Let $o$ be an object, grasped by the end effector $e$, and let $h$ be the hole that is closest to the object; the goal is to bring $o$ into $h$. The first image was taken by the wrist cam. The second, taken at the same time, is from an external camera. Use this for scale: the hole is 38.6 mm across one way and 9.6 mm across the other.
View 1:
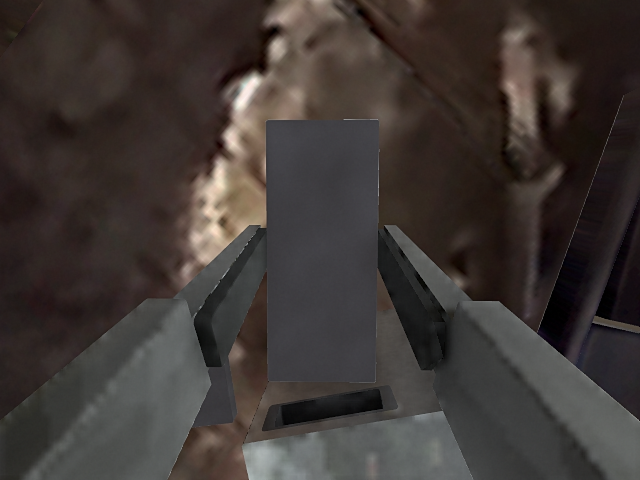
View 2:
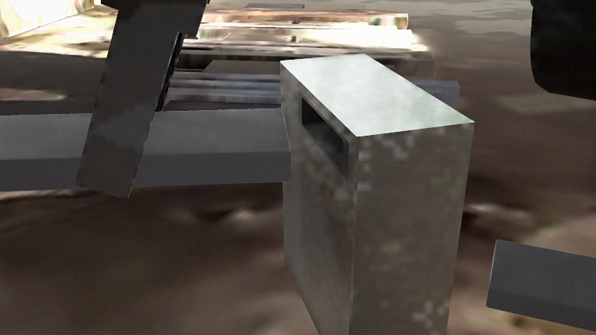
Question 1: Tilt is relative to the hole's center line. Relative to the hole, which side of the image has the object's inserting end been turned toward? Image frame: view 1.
Left
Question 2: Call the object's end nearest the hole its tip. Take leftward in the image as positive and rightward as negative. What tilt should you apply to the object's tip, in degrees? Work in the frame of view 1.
-11.7°
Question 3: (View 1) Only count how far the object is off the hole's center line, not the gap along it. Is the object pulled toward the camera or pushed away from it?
pushed
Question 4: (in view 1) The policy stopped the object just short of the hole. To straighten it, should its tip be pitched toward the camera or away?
Its tip should be pitched toward the camera.
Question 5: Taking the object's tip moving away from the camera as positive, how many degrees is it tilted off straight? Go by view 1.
2.5°
